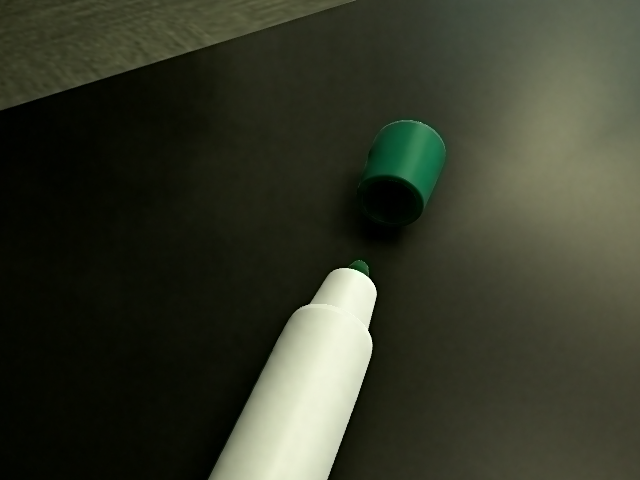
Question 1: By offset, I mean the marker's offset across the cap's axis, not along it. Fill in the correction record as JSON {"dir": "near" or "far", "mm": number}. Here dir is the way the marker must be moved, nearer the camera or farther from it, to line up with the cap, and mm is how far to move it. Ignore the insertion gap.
{"dir": "far", "mm": 1}

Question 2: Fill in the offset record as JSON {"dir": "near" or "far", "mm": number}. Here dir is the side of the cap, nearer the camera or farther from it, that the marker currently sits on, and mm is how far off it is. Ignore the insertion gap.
{"dir": "near", "mm": 1}

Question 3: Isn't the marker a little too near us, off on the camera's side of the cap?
Yes

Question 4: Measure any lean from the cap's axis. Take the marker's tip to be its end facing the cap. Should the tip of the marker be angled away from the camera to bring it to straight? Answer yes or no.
no

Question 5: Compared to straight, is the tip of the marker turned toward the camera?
No

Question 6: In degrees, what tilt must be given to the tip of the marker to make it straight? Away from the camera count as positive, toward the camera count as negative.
-2°
